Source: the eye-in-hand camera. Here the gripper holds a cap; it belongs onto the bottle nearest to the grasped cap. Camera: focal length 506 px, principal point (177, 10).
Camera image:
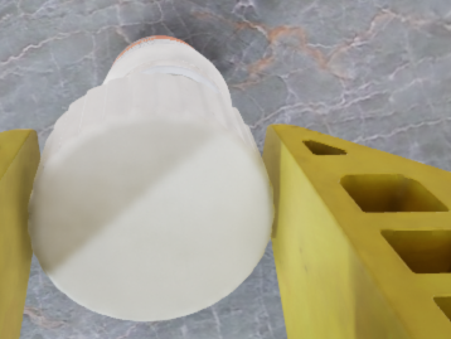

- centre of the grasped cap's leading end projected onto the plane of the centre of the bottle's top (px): (150, 123)
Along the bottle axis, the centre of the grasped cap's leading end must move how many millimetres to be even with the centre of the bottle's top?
Hard to tell from nearly end-on: roughly 40 to 55 mm. A side view would help.
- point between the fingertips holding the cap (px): (152, 149)
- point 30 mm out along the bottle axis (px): (173, 161)
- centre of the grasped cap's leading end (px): (151, 172)
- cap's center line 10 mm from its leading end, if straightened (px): (151, 191)
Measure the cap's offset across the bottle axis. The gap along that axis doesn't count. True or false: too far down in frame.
False
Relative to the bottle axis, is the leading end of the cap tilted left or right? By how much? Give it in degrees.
left, 1 degree
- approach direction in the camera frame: [-0.06, 0.00, 1.00]
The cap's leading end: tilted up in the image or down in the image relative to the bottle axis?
up
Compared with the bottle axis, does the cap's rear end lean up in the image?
no
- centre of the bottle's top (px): (168, 129)
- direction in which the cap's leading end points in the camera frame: [-0.08, -0.26, 0.96]
